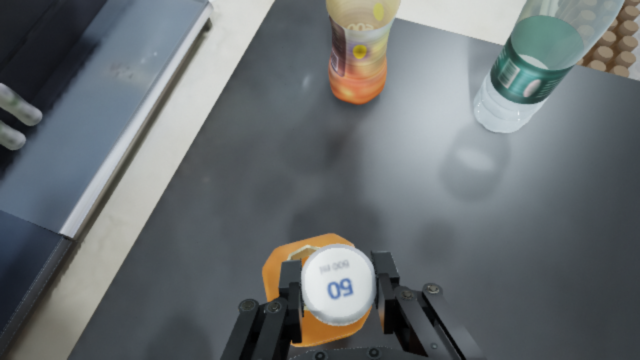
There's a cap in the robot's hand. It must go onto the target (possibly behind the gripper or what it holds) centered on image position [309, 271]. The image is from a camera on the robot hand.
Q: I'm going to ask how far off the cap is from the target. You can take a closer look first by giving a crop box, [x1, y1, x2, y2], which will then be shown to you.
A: [250, 190, 420, 360]
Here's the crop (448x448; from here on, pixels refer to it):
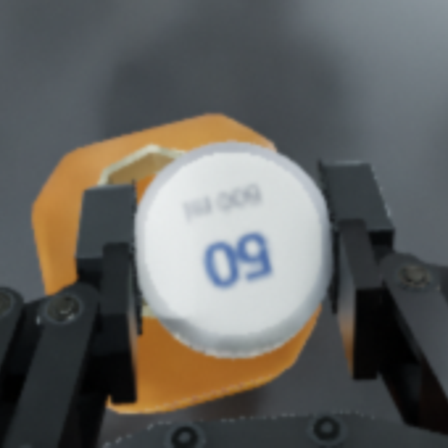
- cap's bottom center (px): (232, 259)
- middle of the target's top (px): (156, 214)
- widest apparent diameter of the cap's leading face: 193 px
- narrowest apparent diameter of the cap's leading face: 187 px
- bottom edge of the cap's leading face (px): (233, 358)
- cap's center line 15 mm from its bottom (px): (232, 245)
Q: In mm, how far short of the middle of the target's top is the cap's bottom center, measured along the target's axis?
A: Unclear from nearly end-on: roughly 7 to 27 mm. A look from the side would help.
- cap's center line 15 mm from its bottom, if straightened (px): (232, 246)
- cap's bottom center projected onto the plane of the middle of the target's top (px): (232, 265)
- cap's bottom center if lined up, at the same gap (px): (153, 205)
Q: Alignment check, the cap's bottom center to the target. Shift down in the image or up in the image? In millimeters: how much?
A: 9.2 mm up
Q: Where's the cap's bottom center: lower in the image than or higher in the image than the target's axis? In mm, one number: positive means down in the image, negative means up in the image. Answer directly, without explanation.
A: +9.2
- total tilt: 1 degree
